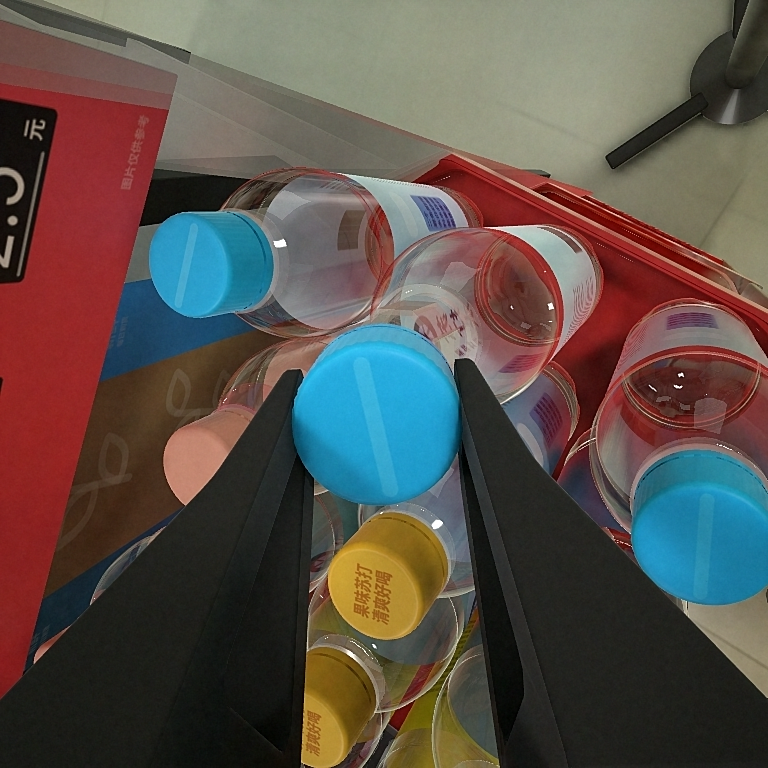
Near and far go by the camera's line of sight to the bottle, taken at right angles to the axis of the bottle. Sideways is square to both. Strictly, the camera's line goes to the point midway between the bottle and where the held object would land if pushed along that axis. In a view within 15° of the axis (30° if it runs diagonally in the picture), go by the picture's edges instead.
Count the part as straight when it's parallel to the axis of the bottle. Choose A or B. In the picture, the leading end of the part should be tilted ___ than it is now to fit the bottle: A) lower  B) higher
A
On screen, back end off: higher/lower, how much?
Lower, 10°
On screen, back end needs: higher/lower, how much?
Higher, 10°
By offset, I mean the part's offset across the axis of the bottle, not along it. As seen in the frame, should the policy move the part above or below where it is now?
Above
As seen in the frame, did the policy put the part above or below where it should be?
Below
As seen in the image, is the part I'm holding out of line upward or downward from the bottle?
downward
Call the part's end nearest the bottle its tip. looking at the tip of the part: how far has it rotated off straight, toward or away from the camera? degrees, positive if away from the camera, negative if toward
+20°
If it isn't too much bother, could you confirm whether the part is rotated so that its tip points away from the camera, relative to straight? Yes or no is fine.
Yes
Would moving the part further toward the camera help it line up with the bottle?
No
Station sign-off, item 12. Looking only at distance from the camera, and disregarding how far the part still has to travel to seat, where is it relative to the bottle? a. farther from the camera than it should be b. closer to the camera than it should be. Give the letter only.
b
